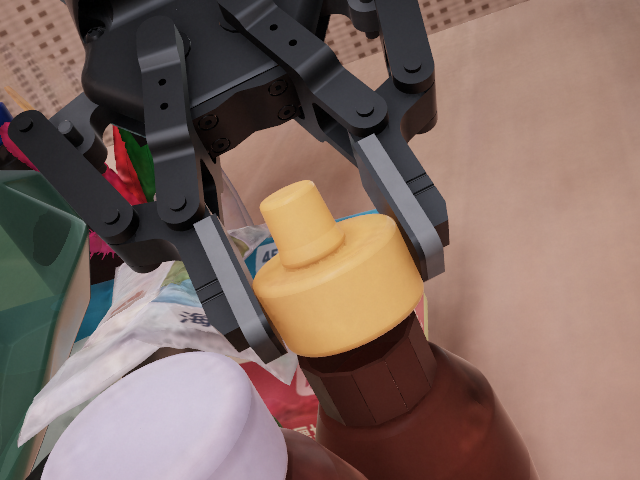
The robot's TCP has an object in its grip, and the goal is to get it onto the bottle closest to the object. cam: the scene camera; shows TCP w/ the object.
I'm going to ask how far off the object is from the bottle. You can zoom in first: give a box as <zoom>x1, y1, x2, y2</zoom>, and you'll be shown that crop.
<zoom>210, 180, 510, 480</zoom>
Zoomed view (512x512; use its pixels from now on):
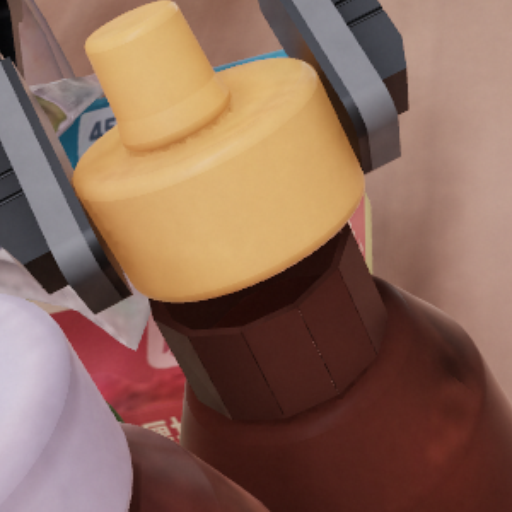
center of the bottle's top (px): (245,257)
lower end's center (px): (249,232)
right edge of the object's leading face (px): (363,176)
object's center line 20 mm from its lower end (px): (196,122)
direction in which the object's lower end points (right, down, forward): [0.42, 0.87, 0.26]
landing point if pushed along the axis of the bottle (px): (263,259)
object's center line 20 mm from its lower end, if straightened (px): (201,131)

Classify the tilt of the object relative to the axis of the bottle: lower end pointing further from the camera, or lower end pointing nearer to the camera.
nearer

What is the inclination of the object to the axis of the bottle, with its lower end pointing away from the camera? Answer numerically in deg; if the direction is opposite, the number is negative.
-11.8

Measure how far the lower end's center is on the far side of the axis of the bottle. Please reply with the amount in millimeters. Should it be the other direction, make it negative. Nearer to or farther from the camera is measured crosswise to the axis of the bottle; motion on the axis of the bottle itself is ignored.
-3
